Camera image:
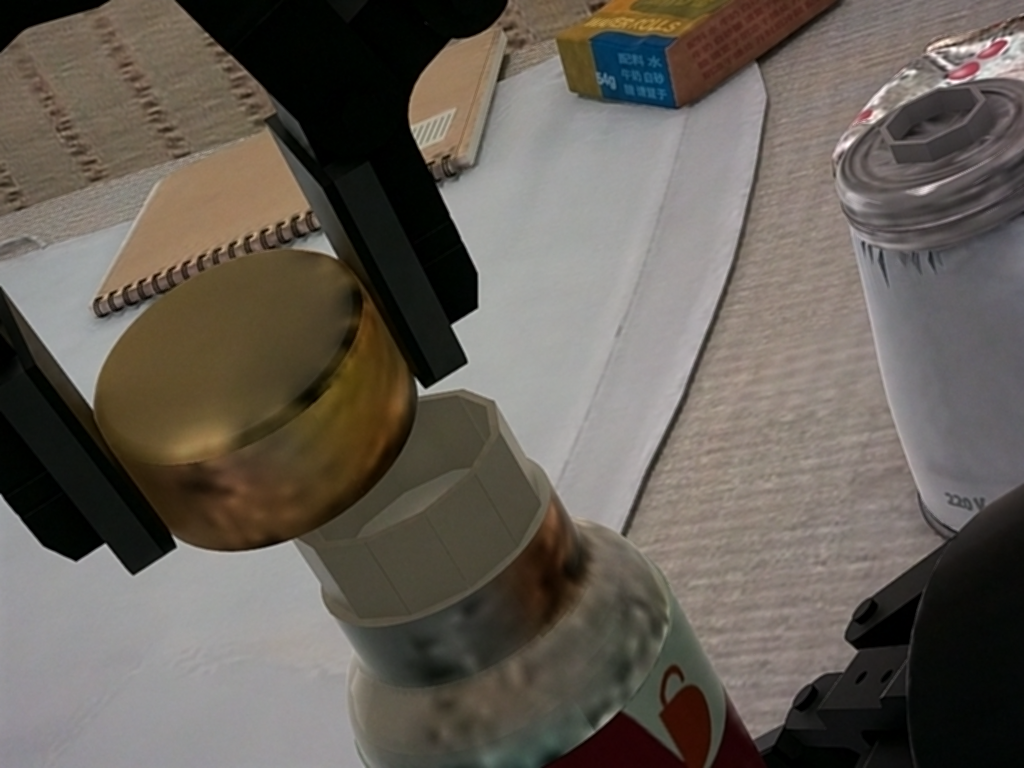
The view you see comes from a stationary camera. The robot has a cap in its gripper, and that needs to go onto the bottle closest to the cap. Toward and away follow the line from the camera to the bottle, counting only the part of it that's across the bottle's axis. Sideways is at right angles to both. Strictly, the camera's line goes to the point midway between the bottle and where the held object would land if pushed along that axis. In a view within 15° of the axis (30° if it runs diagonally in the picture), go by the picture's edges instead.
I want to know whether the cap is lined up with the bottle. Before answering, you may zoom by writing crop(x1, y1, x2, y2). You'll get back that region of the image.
crop(50, 220, 560, 730)
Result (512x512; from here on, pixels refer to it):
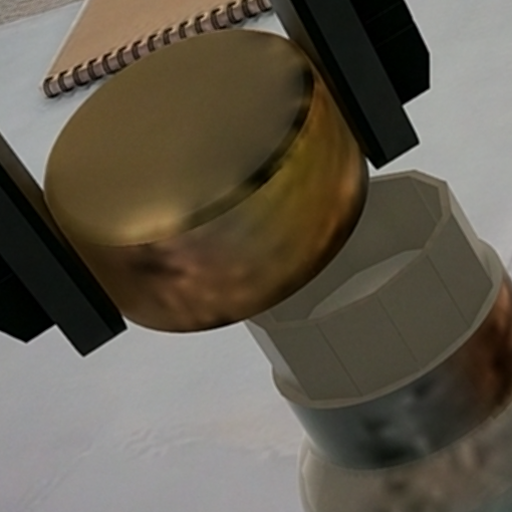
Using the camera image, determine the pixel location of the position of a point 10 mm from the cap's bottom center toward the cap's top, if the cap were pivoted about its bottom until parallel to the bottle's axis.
[197, 164]
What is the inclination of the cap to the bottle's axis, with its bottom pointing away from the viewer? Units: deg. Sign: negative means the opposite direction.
14
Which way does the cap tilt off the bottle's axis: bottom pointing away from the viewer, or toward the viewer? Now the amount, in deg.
14° away
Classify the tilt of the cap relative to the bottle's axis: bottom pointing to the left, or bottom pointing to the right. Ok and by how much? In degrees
1° left
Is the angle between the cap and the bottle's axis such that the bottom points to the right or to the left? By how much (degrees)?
1° left
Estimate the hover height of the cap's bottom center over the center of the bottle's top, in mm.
12.4
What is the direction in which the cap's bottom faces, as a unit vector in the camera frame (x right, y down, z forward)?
[0.33, 0.69, 0.65]
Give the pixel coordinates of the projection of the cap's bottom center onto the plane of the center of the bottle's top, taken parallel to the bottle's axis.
[277, 286]
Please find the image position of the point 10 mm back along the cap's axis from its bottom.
[203, 170]
